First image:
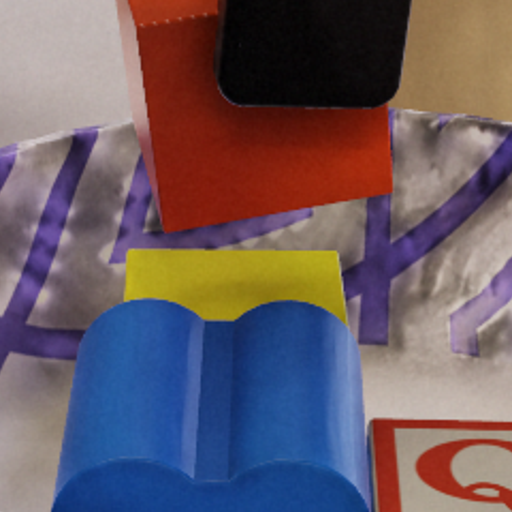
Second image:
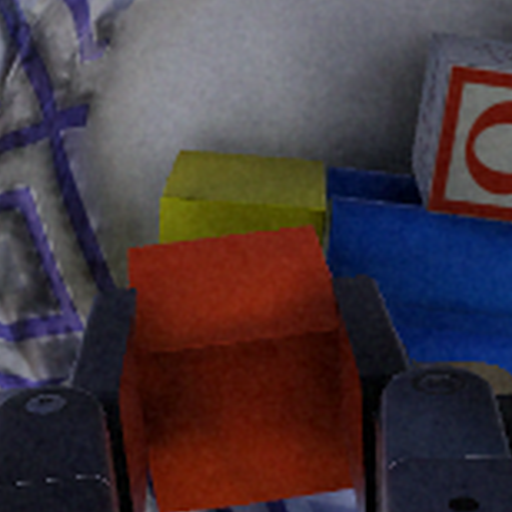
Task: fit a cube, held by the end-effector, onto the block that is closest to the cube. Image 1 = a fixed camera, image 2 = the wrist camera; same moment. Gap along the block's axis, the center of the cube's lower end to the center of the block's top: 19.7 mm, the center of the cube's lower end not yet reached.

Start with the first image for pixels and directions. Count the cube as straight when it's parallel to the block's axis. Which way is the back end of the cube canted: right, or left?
It's canted left.
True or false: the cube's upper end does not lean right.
true
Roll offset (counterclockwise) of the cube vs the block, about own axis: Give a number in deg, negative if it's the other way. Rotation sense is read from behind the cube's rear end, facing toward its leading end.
8
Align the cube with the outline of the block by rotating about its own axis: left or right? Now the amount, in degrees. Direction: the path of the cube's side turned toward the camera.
left, 8°
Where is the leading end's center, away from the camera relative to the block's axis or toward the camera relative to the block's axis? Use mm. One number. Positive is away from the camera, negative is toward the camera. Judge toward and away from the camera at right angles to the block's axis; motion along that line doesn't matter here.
1
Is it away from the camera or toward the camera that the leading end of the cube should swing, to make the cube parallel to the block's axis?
toward
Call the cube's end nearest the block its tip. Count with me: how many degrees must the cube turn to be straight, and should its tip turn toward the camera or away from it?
9 degrees, toward the camera.
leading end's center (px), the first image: [258, 154]
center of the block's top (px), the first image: [234, 294]
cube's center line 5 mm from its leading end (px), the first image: [254, 120]
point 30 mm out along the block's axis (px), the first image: [238, 79]
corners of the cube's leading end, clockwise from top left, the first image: [131, 116], [344, 79], [394, 194], [163, 235]
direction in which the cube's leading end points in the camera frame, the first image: [0.09, 0.81, 0.57]
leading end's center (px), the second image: [229, 314]
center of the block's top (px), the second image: [238, 280]
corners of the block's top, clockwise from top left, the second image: [159, 196], [327, 208], [312, 359], [154, 347]
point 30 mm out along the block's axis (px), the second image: [227, 360]
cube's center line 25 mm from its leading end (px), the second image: [245, 411]
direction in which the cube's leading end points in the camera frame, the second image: [-0.16, -0.49, 0.86]
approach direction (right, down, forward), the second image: [-0.01, -0.38, 0.92]
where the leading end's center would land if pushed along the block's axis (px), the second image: [235, 265]
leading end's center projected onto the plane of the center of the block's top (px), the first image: [255, 293]
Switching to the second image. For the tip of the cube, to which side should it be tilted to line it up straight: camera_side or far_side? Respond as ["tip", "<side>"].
["tip", "far_side"]
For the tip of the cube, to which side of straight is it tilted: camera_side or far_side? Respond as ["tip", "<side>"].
["tip", "camera_side"]
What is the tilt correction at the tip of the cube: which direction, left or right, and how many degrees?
Right, 10°
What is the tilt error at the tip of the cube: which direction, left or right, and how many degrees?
Left, 10°
